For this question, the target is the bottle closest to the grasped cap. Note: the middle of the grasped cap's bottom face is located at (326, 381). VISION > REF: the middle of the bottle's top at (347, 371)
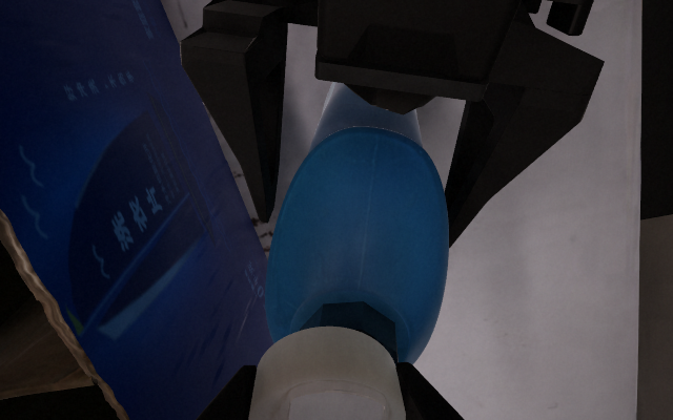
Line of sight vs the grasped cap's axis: 46.8 deg

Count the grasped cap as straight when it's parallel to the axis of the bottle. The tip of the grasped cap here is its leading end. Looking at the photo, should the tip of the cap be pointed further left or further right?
It should be pointed further right.

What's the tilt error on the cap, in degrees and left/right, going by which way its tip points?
6.4° left
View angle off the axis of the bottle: 44.1 deg
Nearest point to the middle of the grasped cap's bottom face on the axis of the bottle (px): (345, 398)
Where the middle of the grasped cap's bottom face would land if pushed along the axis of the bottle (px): (329, 354)

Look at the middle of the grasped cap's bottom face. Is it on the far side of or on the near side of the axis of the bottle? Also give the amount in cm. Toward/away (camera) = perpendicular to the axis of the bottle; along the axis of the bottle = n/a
0.46 cm to the near side

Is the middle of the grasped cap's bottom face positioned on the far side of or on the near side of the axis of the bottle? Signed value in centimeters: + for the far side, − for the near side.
-0.46

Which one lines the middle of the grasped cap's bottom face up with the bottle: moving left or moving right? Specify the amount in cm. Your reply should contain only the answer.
0.46 cm right

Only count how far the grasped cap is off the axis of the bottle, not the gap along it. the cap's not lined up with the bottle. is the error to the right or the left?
to the left
